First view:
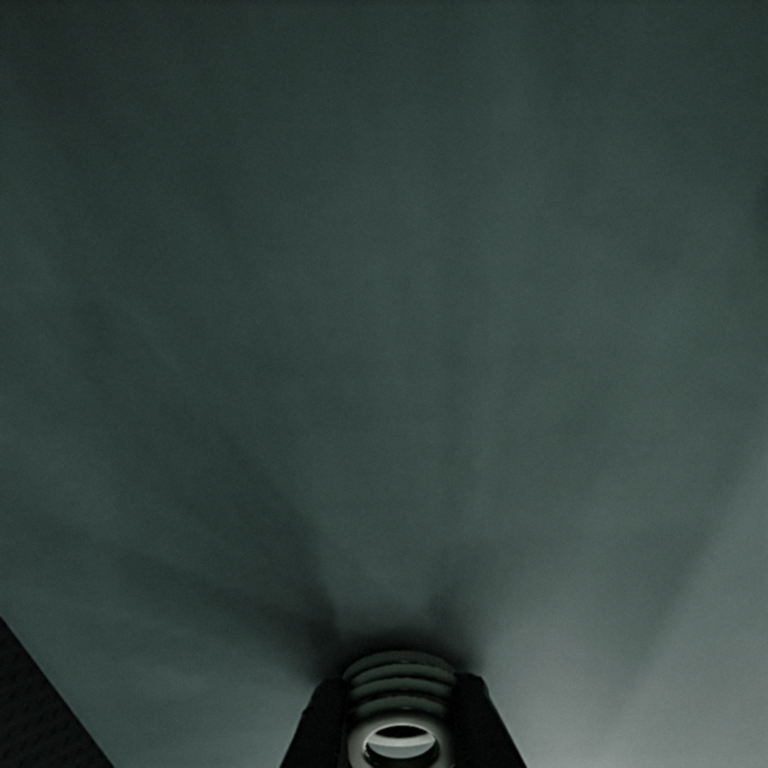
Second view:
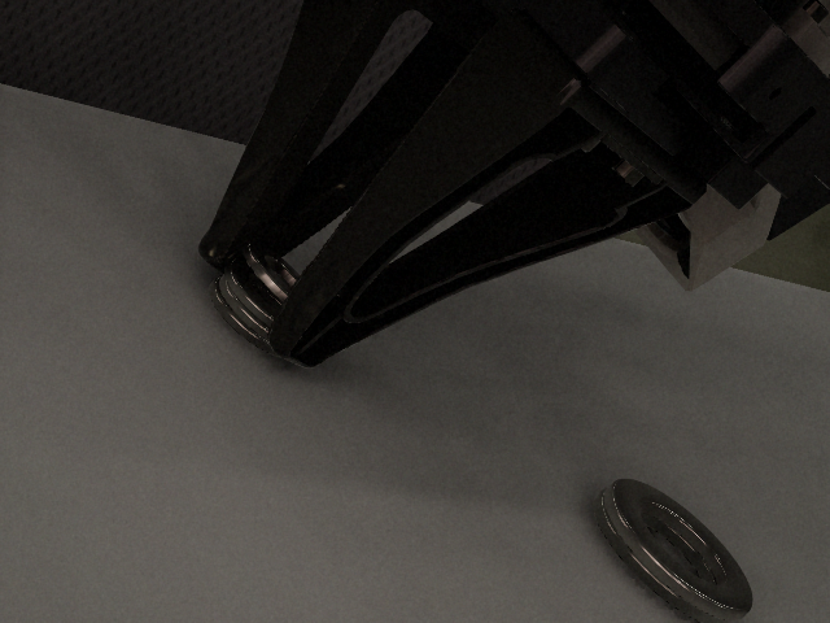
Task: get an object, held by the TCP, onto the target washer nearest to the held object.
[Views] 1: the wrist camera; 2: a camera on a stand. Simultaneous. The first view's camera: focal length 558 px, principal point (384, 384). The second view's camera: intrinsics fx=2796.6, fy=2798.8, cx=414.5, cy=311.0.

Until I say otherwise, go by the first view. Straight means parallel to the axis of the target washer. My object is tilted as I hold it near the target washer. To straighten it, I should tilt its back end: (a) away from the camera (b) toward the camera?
a
